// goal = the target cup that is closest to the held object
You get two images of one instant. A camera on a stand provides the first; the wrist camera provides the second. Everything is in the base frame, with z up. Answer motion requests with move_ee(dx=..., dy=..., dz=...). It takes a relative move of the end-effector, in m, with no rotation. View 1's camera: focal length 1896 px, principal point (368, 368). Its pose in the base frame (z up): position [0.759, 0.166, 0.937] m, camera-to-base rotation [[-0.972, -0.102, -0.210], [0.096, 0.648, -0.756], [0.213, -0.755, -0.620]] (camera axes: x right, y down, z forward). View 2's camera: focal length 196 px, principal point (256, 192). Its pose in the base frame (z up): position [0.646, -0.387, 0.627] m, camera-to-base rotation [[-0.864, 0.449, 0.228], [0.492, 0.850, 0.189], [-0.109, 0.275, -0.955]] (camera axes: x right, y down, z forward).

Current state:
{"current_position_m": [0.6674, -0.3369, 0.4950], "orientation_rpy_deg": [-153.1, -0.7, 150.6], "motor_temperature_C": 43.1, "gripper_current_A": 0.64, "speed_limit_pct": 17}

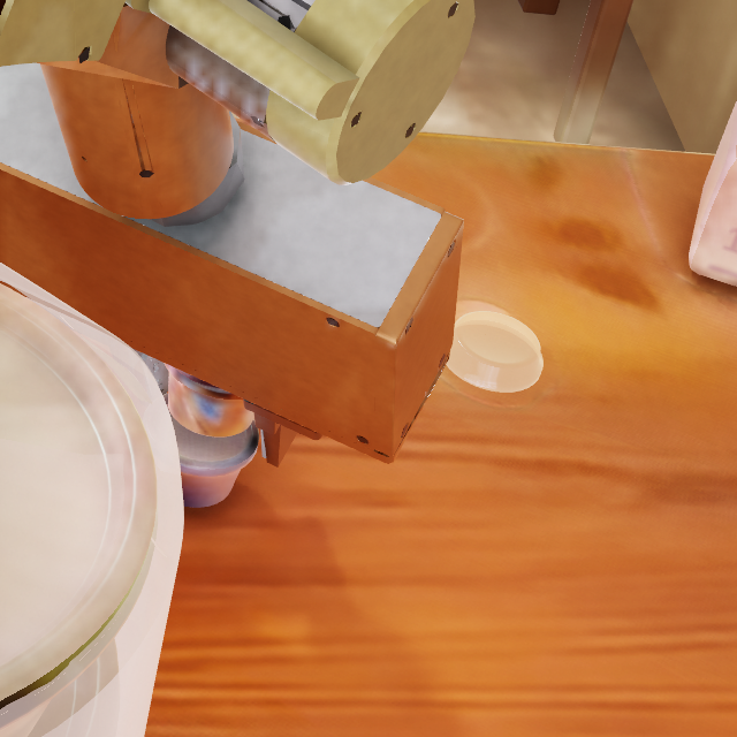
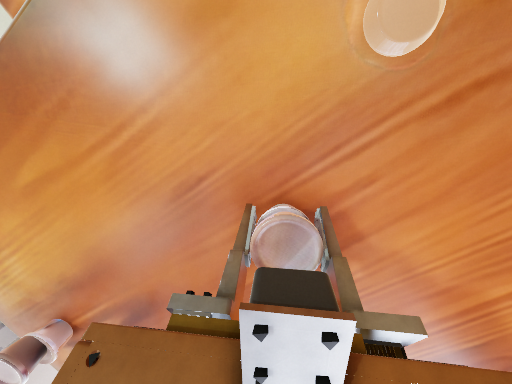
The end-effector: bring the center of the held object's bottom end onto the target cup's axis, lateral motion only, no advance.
move_ee(dx=0.0024, dy=0.0038, dz=0.0000)
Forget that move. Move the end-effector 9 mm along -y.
move_ee(dx=0.0000, dy=-0.0090, dz=0.0000)
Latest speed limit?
17%
